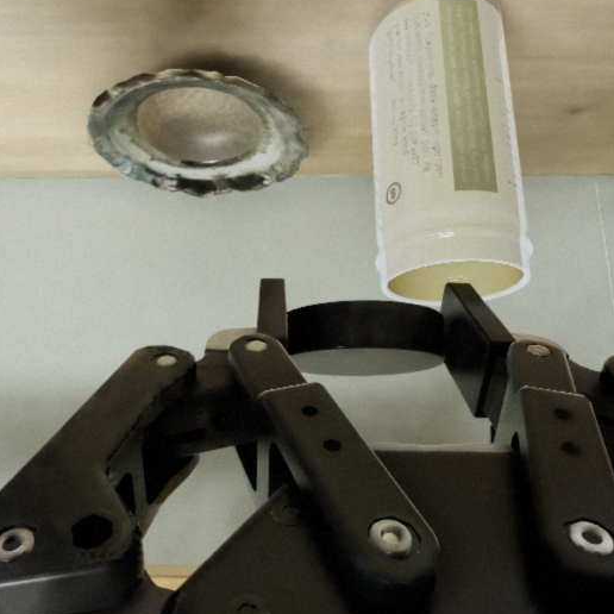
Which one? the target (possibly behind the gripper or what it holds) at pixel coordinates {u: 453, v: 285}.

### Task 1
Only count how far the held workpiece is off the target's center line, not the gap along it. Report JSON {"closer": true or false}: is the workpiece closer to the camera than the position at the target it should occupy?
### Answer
{"closer": true}
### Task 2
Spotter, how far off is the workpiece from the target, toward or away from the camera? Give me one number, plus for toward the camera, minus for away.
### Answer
+8.6 mm
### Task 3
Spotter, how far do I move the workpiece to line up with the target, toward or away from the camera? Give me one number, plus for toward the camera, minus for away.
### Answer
-8.6 mm
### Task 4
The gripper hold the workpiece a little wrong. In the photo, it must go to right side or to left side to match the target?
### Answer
Right side
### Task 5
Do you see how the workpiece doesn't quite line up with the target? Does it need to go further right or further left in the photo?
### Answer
It needs to go further right.
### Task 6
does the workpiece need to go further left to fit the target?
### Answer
no
